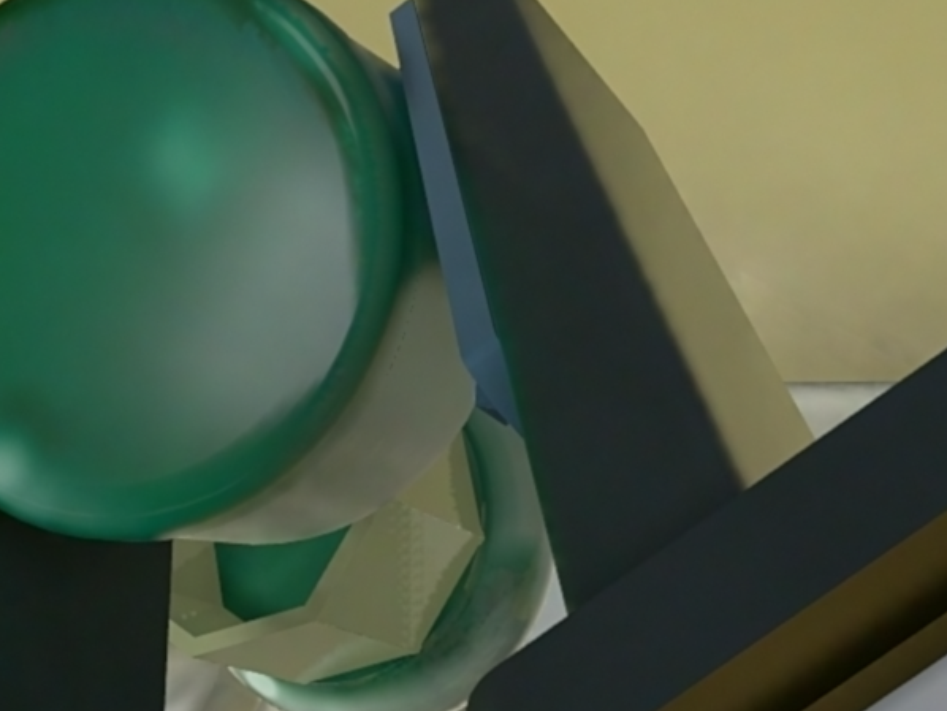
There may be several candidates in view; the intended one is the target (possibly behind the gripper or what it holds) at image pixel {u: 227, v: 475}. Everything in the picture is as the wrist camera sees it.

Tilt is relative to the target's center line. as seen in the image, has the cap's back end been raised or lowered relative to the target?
it's been lowered.

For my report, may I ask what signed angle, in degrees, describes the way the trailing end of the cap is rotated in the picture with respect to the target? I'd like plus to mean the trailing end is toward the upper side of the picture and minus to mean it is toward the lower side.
-5°

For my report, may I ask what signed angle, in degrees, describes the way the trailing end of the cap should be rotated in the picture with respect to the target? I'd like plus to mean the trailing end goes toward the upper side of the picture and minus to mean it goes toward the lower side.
+5°

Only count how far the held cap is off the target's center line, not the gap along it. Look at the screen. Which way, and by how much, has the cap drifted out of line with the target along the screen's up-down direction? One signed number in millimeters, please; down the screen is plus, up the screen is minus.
-13.8 mm

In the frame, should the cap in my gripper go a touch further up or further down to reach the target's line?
down

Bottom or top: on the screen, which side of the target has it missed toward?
top

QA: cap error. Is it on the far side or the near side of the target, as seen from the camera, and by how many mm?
Near side, 14.1 mm

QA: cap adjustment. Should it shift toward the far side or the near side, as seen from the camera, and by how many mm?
Far side, 14.1 mm

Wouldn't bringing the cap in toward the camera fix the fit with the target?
No

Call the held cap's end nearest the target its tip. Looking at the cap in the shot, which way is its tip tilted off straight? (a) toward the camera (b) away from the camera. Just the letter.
b

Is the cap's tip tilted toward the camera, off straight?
No.
